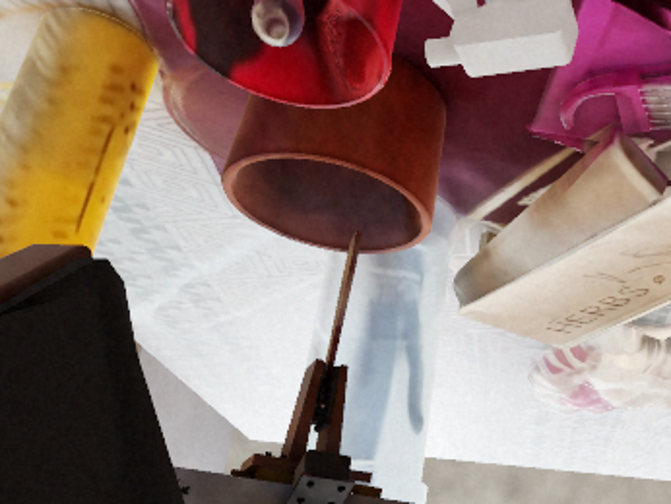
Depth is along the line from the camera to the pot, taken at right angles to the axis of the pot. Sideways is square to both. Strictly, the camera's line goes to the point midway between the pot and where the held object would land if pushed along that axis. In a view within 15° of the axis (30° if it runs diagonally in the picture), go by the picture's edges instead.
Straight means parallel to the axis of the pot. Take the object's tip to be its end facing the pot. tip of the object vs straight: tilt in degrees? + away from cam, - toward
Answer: +4°
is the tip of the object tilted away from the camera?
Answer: yes
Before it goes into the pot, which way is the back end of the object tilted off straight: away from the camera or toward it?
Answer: The back end is tilted 4° toward the camera.
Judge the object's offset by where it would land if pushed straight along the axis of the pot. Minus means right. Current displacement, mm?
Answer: -19.6 mm
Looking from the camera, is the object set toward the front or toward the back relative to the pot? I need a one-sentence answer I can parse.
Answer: It is set toward the back.
